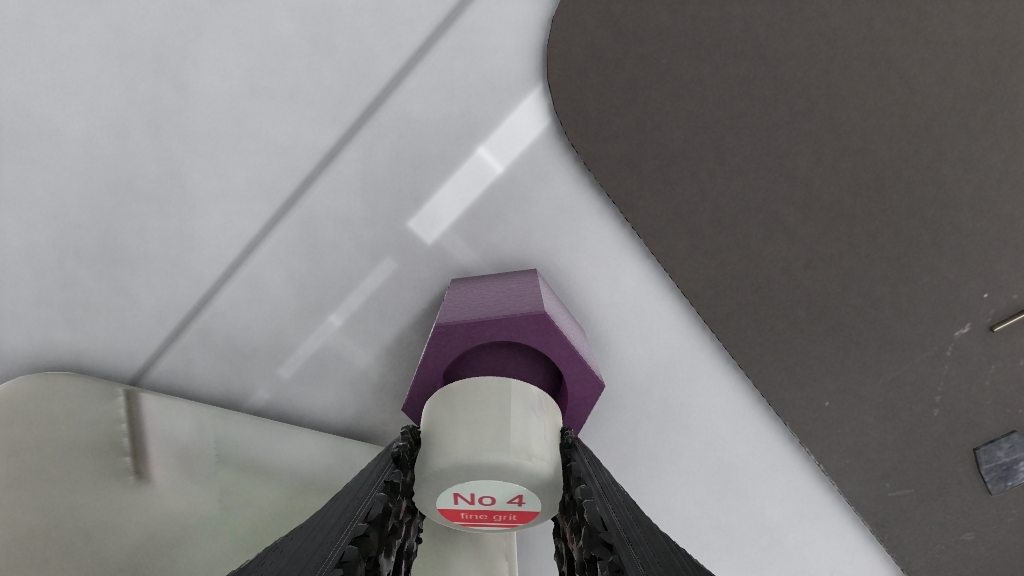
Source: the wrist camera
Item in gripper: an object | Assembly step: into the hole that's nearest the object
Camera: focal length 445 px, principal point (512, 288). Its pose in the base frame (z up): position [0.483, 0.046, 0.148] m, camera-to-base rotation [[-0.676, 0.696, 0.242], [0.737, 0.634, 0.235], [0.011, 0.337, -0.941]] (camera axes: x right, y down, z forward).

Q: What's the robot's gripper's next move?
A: Swing the object's rear end 20° toward the camera, pivoting on its leading end. Shift the object 2.2 mm right and 2.8 mm away from the camera. Then push it straight in.
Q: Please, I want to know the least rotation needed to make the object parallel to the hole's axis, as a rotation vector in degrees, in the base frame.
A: [12, -15, 0]
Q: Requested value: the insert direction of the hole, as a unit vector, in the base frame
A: [0.00, 0.00, -1.00]
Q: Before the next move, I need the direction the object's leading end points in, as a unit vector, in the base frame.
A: [-0.26, -0.21, -0.94]
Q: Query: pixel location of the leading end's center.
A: (492, 420)
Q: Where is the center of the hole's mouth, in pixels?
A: (502, 399)
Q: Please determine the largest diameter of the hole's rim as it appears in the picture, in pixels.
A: 131 px
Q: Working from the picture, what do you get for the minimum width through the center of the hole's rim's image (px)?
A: 112 px
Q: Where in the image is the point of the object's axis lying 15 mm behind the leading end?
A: (488, 487)
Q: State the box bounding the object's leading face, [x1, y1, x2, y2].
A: [422, 375, 561, 457]
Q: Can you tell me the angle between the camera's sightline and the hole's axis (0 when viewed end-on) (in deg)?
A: 34°
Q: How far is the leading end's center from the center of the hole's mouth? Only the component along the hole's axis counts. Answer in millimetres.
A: 12.1 mm
